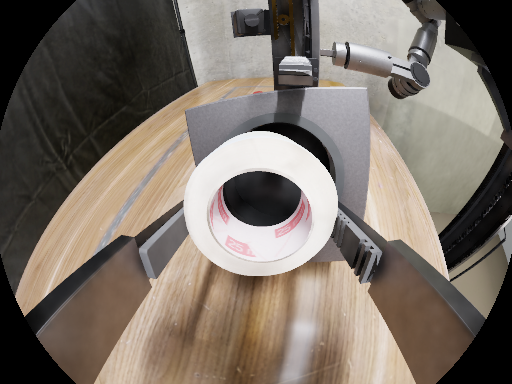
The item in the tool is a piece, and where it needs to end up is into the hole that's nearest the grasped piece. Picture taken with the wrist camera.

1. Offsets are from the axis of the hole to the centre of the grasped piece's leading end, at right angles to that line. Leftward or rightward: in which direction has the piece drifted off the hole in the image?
Leftward
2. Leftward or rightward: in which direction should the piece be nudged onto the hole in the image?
Rightward
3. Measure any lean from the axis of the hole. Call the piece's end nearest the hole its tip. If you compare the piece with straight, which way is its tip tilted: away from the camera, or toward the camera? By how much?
Away from the camera, 3 degrees
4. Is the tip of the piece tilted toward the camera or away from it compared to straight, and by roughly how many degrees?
Away from the camera, 3°
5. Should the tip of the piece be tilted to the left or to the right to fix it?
The tip should be tilted to the right.
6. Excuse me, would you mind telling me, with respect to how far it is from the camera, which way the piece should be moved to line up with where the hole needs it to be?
Nearer the camera
